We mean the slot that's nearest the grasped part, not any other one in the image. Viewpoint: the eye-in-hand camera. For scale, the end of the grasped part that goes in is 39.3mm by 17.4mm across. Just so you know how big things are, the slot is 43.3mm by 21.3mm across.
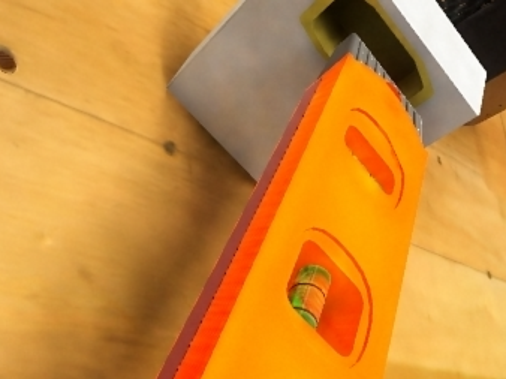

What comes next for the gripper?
Swing the grasped part's tail end 5° away from the viewer, pivoting on its leading end. Move the grasped part 7.2 mm to the left and 5.1 mm toward the viewer. Then slide it straight in.
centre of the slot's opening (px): (368, 55)
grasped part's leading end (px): (379, 83)
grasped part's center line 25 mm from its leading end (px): (368, 116)
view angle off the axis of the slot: 26°
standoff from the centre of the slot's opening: 6.0 mm
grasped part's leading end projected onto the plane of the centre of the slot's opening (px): (382, 75)
